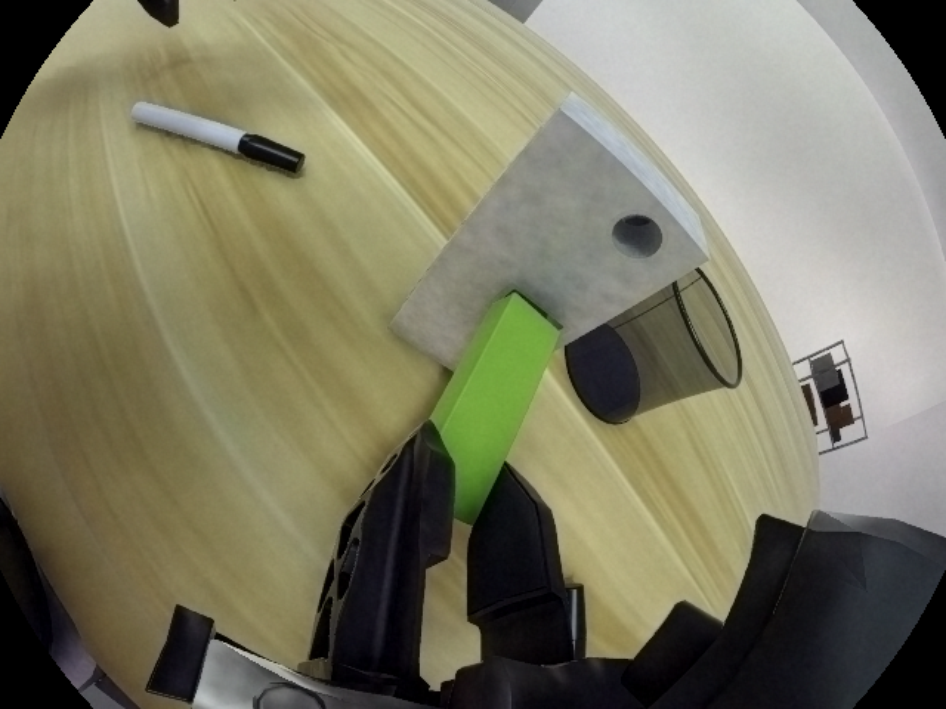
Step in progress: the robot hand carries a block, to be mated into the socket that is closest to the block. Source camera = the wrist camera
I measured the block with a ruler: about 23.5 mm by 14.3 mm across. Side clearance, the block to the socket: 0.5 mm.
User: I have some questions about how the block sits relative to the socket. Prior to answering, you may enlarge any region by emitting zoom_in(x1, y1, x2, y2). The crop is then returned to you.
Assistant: zoom_in(360, 260, 650, 550)
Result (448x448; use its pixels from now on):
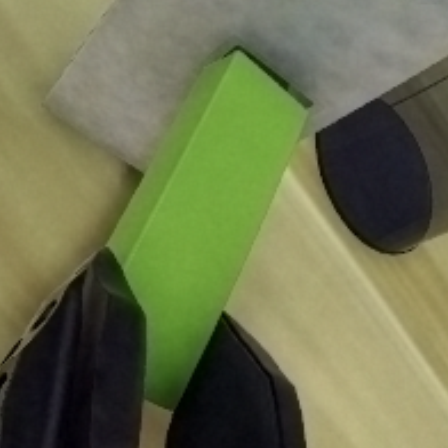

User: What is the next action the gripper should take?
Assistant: Tilt the block's back end 5 deg right and 10 deg towards the camera, pivoting on its leading end. Twist it 6 deg counterclockwise, as seen from its back end. Shift the block 4.7 mm away from the camera. Then push it straight in.

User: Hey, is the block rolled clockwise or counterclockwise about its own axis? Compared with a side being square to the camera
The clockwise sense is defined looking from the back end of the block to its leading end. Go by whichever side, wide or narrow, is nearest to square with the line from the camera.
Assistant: clockwise

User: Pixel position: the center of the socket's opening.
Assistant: (258, 88)

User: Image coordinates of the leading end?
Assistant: (256, 88)

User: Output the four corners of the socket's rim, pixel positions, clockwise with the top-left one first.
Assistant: (203, 74), (237, 44), (314, 103), (276, 127)

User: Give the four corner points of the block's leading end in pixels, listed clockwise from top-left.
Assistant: (203, 66), (238, 47), (310, 111), (271, 123)

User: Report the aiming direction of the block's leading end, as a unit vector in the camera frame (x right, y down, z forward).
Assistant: [0.43, -0.81, 0.40]

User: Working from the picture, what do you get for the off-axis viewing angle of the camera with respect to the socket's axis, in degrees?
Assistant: 47 deg

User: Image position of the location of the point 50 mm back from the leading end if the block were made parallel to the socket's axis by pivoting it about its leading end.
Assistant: (187, 277)

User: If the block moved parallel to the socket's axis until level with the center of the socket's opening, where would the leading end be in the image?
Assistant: (261, 75)
